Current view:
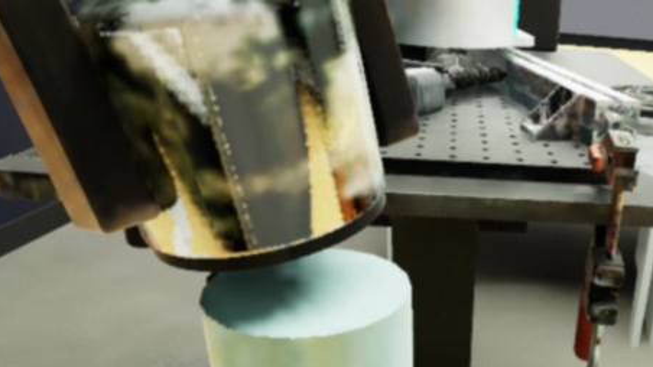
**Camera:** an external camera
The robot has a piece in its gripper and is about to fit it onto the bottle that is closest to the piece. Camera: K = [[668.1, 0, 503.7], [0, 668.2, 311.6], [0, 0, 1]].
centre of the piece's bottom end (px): (273, 217)
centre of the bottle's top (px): (308, 285)
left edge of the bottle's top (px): (197, 293)
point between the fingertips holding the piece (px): (261, 186)
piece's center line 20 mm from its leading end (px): (232, 90)
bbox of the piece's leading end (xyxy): [153, 174, 385, 274]
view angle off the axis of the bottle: 64°
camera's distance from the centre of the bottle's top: 11.0 cm
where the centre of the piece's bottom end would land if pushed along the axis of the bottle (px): (278, 267)

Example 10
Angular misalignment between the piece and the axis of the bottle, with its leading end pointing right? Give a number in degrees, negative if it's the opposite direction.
11

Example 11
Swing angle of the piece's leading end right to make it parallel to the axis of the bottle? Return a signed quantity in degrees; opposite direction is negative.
-11

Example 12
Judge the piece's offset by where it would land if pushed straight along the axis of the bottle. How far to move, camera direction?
7.8 mm toward the camera.

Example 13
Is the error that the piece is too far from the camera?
Yes

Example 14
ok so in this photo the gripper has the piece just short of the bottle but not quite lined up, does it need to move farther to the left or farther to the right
farther to the right

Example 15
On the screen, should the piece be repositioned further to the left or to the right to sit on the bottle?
It should be repositioned further to the right.

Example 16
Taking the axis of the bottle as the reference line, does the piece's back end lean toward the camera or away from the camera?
toward

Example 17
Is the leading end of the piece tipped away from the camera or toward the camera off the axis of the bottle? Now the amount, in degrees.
away, 2°
